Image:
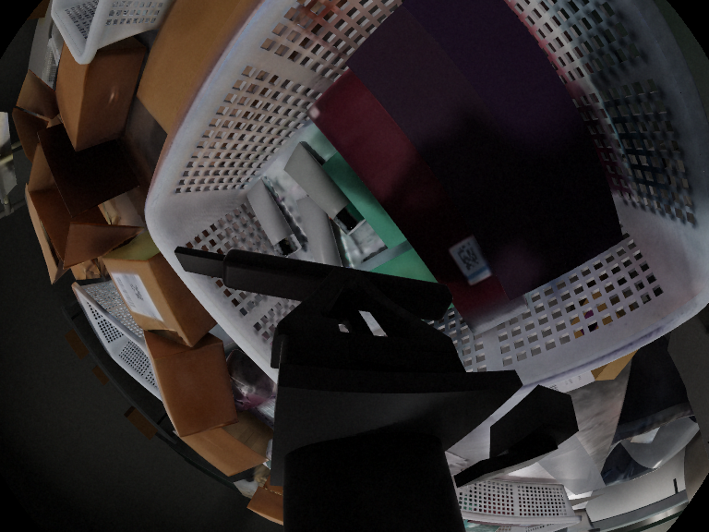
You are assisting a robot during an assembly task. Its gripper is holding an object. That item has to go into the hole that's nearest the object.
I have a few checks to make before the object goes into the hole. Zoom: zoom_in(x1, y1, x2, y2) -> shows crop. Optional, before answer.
zoom_in(320, 160, 660, 500)
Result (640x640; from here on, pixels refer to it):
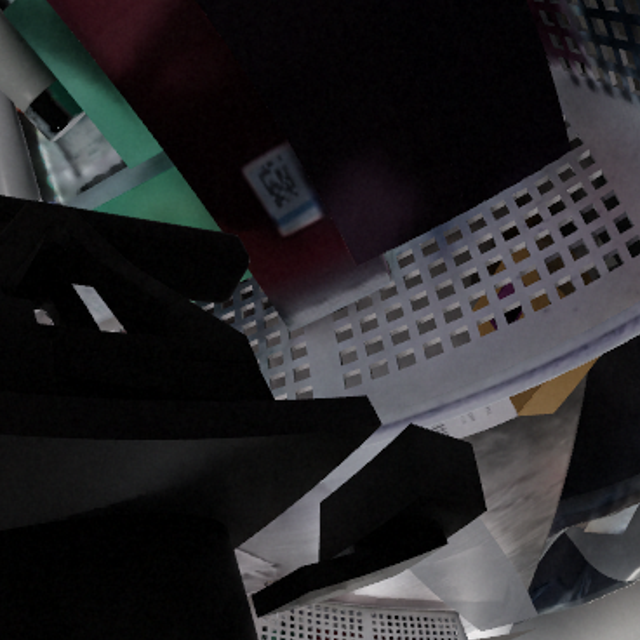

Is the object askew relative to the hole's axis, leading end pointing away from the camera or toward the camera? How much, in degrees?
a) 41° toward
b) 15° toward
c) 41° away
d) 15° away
d

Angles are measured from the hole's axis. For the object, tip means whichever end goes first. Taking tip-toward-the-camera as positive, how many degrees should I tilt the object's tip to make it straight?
15 degrees
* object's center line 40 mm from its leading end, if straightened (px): [127, 254]
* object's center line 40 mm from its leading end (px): [134, 255]

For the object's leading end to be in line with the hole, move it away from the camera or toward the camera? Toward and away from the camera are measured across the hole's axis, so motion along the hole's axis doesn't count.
away

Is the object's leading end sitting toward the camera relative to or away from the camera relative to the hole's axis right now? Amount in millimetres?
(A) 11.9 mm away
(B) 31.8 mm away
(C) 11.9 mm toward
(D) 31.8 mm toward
C
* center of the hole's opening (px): [508, 305]
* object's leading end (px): [236, 270]
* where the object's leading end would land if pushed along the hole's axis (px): [525, 307]
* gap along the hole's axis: 154.1 mm
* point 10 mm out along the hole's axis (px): [495, 303]
